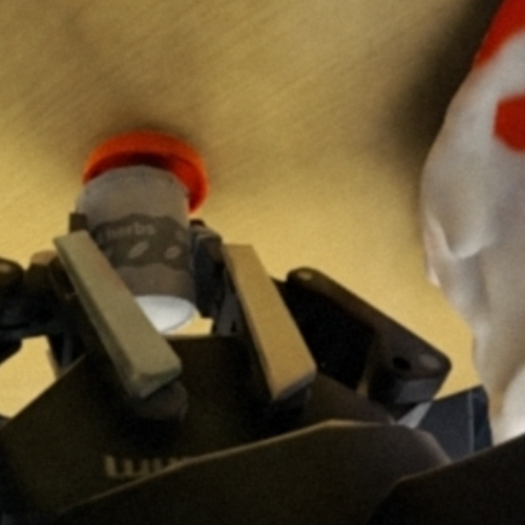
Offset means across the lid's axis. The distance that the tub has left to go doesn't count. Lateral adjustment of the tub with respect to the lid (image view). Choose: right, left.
Right
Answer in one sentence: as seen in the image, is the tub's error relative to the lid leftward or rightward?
Its error is leftward.
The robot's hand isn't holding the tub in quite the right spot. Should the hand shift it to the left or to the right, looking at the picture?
It should shift it to the right.
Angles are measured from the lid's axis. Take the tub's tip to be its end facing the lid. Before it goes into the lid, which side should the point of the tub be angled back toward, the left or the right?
It should be angled back toward the right.
